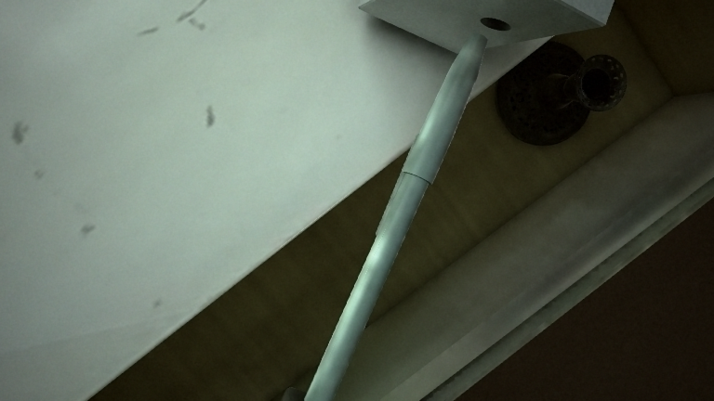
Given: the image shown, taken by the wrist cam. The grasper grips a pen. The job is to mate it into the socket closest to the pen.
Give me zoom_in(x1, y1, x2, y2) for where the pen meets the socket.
zoom_in(390, 0, 580, 190)
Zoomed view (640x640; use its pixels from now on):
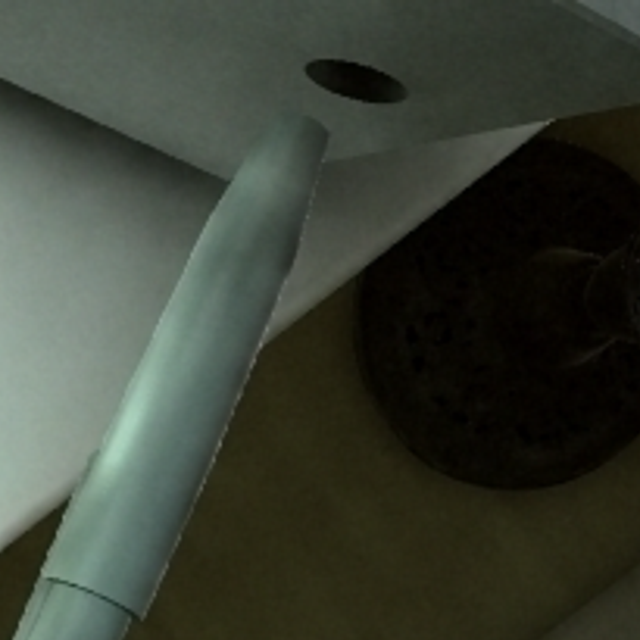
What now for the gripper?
Swing the pen's rear end 5° right and 9° to the far side, pivoting on its leading end. Move the pen 0.004 m right and 0.003 m to the far side. Then slide it straight in.
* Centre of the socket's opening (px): (355, 82)
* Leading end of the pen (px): (300, 128)
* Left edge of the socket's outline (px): (304, 67)
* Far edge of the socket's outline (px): (349, 98)
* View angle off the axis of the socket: 72°
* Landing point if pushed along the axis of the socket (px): (322, 62)
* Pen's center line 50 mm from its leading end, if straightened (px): (132, 617)
